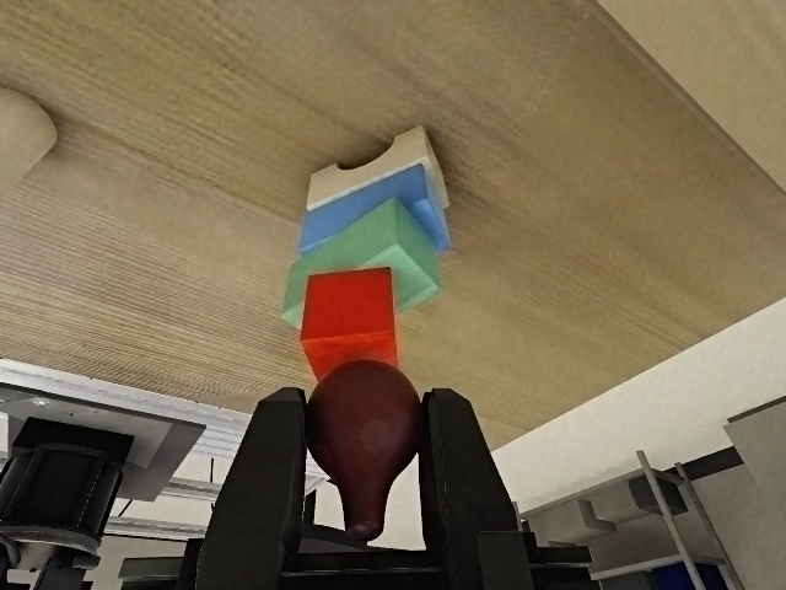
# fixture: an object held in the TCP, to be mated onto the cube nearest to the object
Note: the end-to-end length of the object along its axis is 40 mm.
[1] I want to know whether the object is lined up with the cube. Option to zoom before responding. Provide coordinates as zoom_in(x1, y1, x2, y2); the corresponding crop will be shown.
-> zoom_in(170, 180, 580, 590)
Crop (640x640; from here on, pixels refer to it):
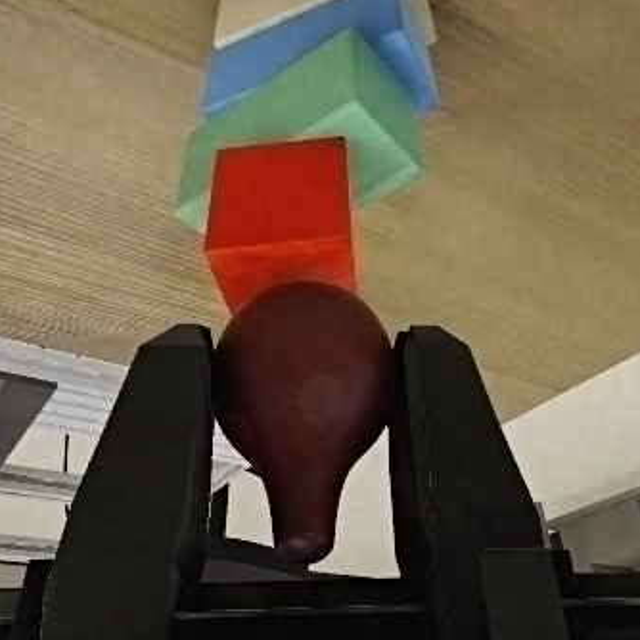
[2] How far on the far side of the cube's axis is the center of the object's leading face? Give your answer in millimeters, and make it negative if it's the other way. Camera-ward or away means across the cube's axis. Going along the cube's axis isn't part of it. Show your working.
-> Leading end at (304, 335), cube at (288, 285)
Gap along the axis ≈ 15.4 mm
Pushed straight on, it lands at (304, 267)
Its miss has a component of 18.8 px towards the camera
Scale that way ≈ 2.77 px/mm
Offset = 18.8 / 2.77 = 6.8 mm
So: -6.8
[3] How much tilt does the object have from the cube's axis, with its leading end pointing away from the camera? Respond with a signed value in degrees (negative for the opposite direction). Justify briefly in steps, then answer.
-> If it were straight, the object would be seen about 61° from end-on
It's seen about 49° from end-on
Its tail end leans 61 - 49 = 12° towards the camera, so its leading end points away from the camera
So: +12
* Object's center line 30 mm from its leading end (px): (304, 490)
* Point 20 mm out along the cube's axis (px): (286, 375)
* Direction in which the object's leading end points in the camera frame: [-0.05, -0.58, 0.81]
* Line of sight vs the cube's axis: 56 degrees
